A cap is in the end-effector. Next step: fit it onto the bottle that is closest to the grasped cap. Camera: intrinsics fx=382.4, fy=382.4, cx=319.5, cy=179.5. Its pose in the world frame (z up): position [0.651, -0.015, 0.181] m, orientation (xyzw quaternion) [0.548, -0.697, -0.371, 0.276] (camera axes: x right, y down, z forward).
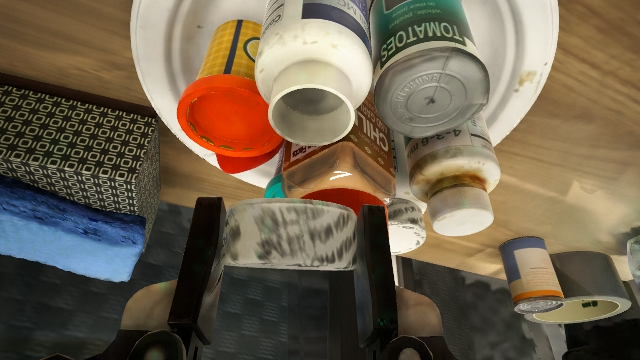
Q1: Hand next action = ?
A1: Swing the cap's tail end 20° to the near side, pivoting on its leading end. Move the cap 4.2 mm right. Then guide it straight on.
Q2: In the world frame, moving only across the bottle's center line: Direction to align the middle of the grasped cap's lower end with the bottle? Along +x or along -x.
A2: -x
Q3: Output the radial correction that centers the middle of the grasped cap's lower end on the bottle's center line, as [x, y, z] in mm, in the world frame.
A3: [-1.2, -4.0, 0.0]
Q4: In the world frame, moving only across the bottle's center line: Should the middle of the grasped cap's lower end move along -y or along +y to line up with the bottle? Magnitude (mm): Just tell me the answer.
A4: -y, 4.0 mm
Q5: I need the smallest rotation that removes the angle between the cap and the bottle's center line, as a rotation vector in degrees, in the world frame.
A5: [6, 19, 0]
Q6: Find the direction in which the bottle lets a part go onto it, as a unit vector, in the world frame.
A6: [0.00, 0.00, -1.00]
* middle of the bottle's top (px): (311, 118)
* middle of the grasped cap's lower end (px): (293, 209)
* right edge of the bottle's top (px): (355, 121)
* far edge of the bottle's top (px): (309, 146)
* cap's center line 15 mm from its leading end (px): (290, 260)
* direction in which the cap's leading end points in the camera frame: [0.04, -0.97, 0.26]
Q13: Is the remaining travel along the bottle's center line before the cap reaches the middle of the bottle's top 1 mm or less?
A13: no
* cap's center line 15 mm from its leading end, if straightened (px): (289, 255)
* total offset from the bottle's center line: 4.2 mm
